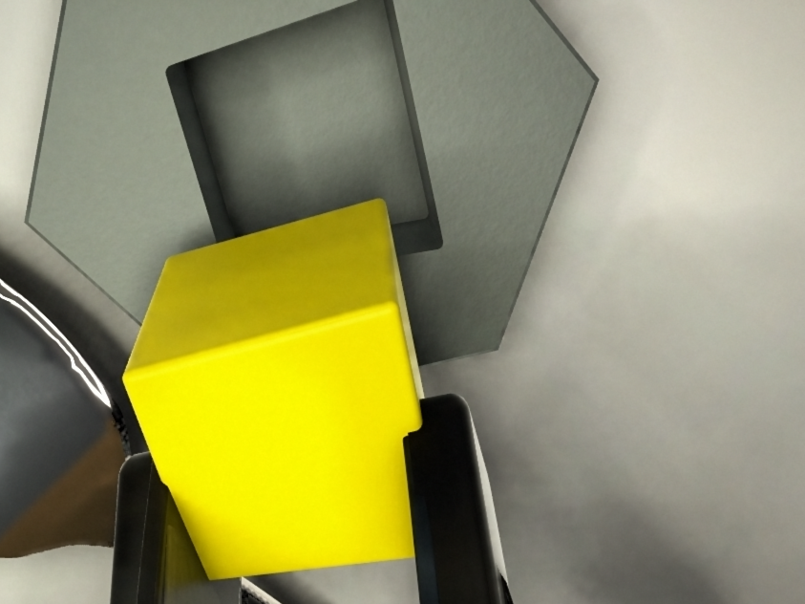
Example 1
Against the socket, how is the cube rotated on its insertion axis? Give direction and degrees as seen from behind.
Clockwise 2°
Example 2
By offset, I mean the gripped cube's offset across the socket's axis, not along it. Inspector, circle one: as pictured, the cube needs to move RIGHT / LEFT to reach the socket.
Right
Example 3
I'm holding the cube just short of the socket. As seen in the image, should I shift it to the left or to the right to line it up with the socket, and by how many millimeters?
To the right, 1.3 mm
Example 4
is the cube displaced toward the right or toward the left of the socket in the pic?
toward the left
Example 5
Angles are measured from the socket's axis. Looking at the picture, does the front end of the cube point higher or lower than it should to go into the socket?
higher
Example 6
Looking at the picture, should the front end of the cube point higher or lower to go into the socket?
lower
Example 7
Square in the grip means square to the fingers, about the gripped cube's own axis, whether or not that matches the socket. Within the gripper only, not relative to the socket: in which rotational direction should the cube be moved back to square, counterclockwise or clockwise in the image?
Counterclockwise
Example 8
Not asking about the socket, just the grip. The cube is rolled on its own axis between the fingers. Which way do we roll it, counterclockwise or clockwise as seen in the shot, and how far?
Counterclockwise, 3°
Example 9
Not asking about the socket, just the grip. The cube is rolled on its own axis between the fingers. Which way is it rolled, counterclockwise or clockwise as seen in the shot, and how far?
Clockwise, 3°
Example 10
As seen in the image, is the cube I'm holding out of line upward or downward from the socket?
downward
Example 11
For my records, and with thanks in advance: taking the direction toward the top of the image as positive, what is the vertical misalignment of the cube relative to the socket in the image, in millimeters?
-21.4 mm
